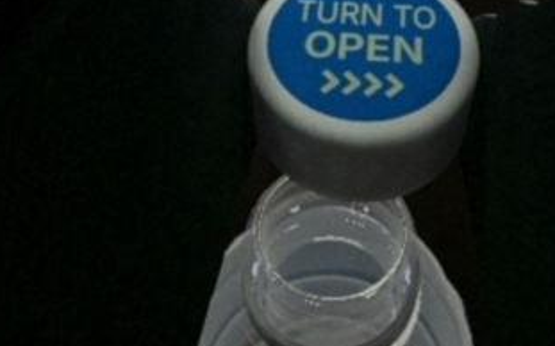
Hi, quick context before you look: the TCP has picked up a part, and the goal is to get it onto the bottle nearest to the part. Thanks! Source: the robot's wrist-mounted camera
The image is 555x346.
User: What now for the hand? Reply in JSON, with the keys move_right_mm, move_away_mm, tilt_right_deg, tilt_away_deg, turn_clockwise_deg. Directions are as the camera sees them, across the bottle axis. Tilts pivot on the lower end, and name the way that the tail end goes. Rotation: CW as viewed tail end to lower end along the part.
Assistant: {"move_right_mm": -3.1, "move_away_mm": -10.2, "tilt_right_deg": 1, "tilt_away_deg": 5, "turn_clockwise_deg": 0}
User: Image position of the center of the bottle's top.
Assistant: (332, 225)
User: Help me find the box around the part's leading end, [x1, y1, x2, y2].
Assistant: [253, 23, 466, 203]
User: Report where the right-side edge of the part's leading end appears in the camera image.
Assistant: (466, 109)
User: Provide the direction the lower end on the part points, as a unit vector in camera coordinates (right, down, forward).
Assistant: [-0.02, 0.63, 0.78]
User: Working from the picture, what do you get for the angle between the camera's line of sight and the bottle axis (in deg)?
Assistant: 28°
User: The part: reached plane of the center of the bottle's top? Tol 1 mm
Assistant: no
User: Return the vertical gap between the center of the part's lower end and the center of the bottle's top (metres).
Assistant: 0.017 m
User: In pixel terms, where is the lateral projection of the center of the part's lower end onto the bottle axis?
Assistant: (334, 161)
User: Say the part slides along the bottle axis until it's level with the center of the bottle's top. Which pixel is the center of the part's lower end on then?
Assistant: (355, 170)
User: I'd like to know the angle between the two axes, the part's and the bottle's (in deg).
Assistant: 5°
